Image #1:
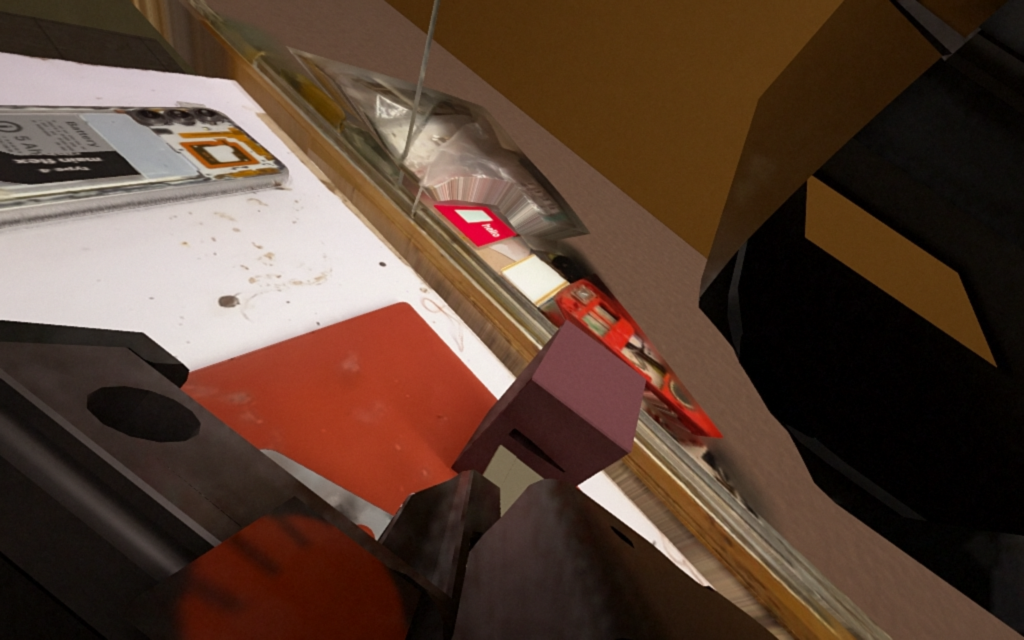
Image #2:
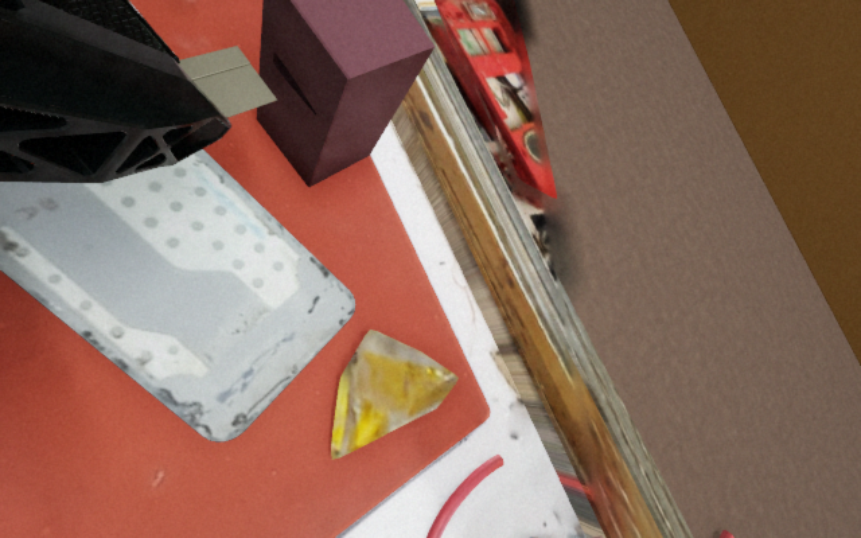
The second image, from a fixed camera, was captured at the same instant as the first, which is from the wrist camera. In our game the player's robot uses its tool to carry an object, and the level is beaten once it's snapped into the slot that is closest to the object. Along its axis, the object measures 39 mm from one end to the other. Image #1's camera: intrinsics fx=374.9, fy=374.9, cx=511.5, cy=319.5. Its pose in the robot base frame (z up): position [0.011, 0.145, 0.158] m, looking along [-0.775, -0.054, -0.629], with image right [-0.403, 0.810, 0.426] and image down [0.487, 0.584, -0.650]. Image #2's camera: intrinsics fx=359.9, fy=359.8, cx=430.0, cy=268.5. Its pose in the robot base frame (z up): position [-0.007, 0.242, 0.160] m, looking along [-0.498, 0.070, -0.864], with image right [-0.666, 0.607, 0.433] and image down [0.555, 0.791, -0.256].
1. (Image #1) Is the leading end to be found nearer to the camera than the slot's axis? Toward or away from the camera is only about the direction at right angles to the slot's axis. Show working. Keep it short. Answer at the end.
Image #1: leading end at (524, 464), slot at (537, 451)
Image #2: leading end at (257, 73), slot at (295, 86)
Let g be the gap along the axis, d the offset away from image #1's camera, and s the offset to the right in image #1
s ≈ -2.2 mm
In image #1 it looks 5.3 mm out along the axis: 0.8 g + 0.6 d + 0.01 s = 5.3
In image #2 it looks -6.5 mm across the axis (down is positive): 0.71 d + 0.7 s = -6.5
Solving: g = 11.9 mm, d = -7.0 mm
So: yes

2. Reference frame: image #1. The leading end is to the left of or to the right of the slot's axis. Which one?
left
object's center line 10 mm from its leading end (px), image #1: (511, 490)
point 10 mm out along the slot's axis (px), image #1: (527, 474)
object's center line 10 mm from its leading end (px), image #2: (227, 82)
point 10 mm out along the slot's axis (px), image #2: (269, 95)
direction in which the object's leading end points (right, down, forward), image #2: [0.66, -0.55, 0.51]
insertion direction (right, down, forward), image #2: [0.67, -0.56, 0.50]
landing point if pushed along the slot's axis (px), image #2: (289, 63)
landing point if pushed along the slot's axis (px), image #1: (537, 437)

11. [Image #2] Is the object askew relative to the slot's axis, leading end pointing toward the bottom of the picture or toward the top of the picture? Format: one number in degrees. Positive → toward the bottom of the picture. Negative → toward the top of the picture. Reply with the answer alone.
1
